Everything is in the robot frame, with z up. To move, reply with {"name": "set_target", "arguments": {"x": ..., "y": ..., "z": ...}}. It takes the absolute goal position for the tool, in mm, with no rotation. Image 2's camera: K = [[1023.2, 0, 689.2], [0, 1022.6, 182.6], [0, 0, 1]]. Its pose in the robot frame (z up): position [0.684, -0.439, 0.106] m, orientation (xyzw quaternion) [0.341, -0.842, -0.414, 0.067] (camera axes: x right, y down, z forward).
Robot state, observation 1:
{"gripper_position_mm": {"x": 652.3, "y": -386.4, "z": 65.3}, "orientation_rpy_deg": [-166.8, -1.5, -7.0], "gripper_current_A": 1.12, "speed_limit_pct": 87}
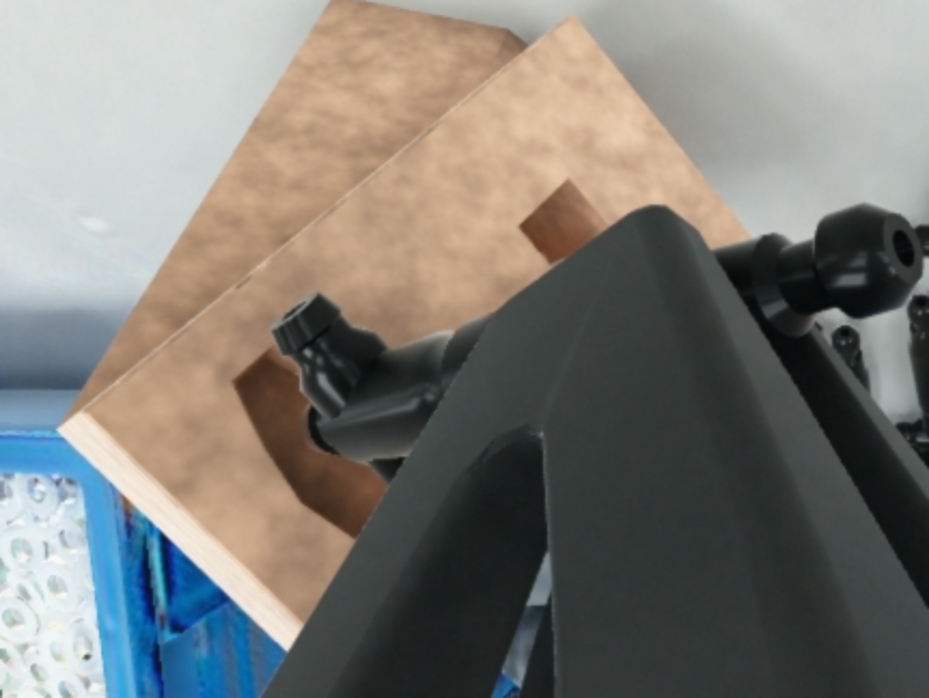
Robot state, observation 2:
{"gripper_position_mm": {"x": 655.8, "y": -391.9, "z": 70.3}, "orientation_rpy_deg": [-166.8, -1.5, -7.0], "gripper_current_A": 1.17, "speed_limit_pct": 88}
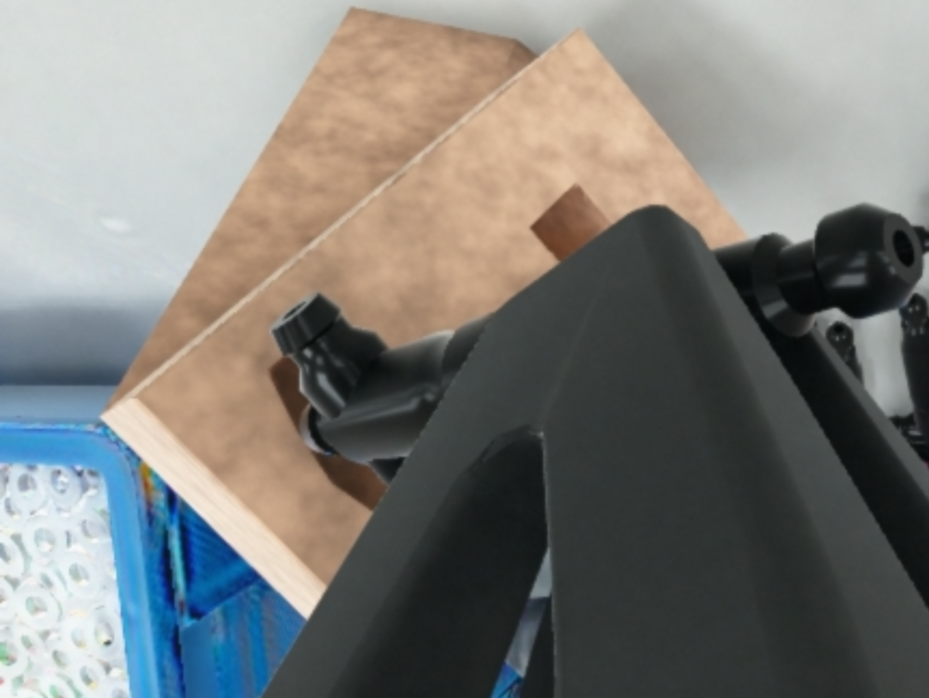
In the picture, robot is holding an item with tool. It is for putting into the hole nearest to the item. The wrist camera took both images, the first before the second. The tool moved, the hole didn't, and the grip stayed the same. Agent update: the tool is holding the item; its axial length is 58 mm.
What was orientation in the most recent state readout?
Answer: [-166.8, -1.5, -7.0]
